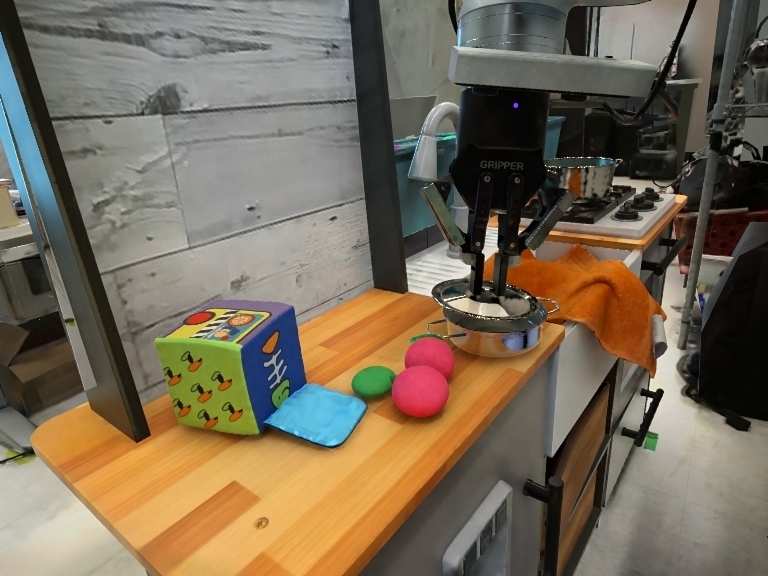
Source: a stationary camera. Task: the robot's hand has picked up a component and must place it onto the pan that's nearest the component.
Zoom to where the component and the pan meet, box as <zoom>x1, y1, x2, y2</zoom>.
<zoom>340, 210, 560, 430</zoom>
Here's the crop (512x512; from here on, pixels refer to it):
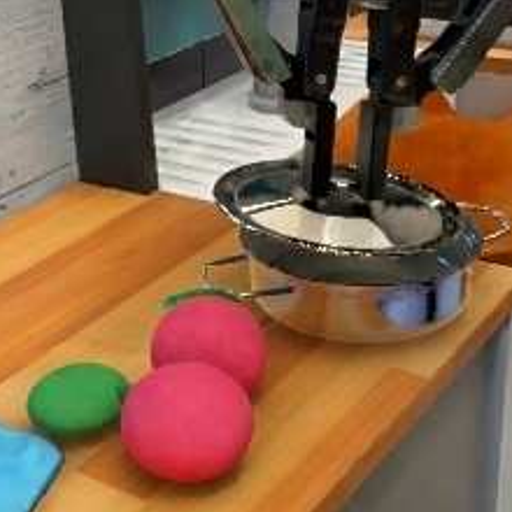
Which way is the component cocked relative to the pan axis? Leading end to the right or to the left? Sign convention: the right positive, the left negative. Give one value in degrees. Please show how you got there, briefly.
Leading end at (335, 208)
10 mm back along its center line: (339, 185)
If it were straight, that would be at (336, 185)
The difference has a component of 3.2 px to the right
At about 2.57 px/mm, that's 3.2 / 2.57 = 1.2 mm
Its rear end leans asin(1.2 / 10) = 7° that way, so its leading end points to the left
=> -7
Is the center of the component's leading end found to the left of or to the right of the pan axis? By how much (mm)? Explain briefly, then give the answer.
Leading end at (335, 208), pan at (359, 232)
Gap along the axis ≈ 17.9 mm
Pushed straight on, it lands at (335, 249)
Its miss has a component of 23.2 px to the left
Scale that way ≈ 2.49 px/mm
Offset = 23.2 / 2.49 = 9.3 mm
=> left, 9.3 mm
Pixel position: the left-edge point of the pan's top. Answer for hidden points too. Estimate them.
(238, 229)
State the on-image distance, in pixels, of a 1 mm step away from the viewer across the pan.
1.0
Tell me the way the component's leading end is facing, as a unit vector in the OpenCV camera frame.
[-0.06, 0.93, 0.36]
